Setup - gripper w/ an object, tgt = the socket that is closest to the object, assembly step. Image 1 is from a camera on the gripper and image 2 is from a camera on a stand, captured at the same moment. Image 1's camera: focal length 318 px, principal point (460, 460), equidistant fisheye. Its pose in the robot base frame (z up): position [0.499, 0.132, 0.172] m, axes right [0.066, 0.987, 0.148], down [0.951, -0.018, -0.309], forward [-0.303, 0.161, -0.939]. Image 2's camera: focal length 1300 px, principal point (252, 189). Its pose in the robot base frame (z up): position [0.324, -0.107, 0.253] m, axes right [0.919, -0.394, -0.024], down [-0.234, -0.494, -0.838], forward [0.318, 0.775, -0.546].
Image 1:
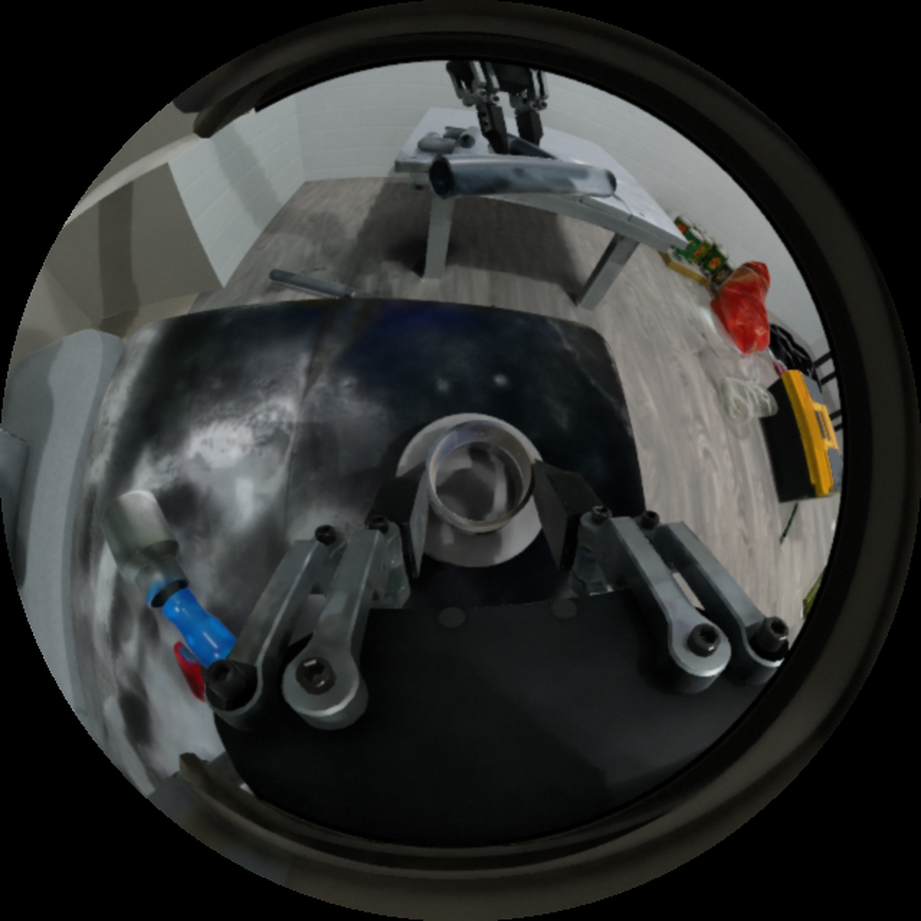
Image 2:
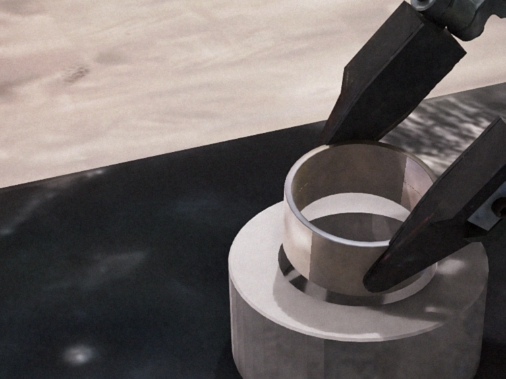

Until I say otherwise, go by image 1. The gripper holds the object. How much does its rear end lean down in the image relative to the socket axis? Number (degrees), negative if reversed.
-1
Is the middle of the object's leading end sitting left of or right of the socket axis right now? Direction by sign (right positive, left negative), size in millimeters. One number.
0.3
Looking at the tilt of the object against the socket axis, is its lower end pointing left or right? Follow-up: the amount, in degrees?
Right, 10 degrees
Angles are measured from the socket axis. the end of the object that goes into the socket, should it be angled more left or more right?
left
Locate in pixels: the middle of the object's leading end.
(479, 483)
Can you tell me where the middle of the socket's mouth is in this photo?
(476, 485)
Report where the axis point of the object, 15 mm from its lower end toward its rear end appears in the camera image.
(480, 473)
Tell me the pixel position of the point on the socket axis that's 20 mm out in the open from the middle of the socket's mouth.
(485, 473)
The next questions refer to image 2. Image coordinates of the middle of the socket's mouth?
(357, 256)
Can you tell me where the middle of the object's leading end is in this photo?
(358, 240)
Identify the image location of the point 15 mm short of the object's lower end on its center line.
(362, 202)
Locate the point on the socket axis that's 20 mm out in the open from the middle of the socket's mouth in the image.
(359, 199)
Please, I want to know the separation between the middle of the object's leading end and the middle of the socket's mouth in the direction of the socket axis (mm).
5.7 mm
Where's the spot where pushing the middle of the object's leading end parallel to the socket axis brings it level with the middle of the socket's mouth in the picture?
(357, 256)
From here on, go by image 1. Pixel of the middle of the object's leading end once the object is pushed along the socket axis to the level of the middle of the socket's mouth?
(476, 486)
